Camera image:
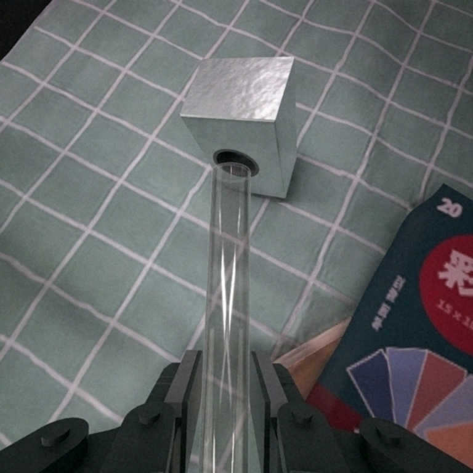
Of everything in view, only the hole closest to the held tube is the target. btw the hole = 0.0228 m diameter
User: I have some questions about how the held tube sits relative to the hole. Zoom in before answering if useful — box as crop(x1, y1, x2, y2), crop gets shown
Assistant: crop(120, 40, 410, 330)
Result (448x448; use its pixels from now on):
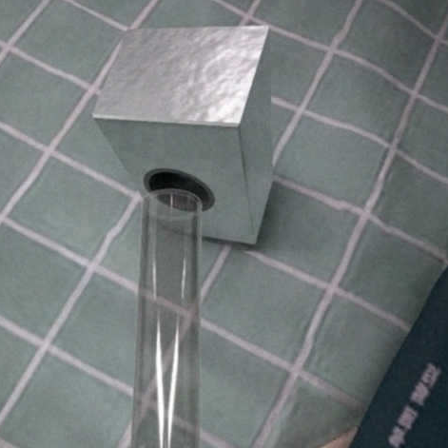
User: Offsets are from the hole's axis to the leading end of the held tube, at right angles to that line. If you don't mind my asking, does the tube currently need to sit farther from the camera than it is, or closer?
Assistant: farther
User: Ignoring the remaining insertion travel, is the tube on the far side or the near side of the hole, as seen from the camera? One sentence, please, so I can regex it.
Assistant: It is on the near side.
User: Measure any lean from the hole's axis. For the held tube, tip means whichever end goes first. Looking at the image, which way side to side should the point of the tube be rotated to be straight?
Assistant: Right
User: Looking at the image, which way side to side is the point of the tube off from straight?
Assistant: Left
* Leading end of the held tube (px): (171, 204)
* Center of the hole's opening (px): (178, 192)
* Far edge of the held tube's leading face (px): (167, 217)
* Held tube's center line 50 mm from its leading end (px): (167, 362)
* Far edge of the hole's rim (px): (174, 205)
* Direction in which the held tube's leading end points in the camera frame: [0.02, -0.97, 0.22]
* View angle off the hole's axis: 62 degrees
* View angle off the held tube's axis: 62 degrees
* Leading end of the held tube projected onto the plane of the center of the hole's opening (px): (182, 172)
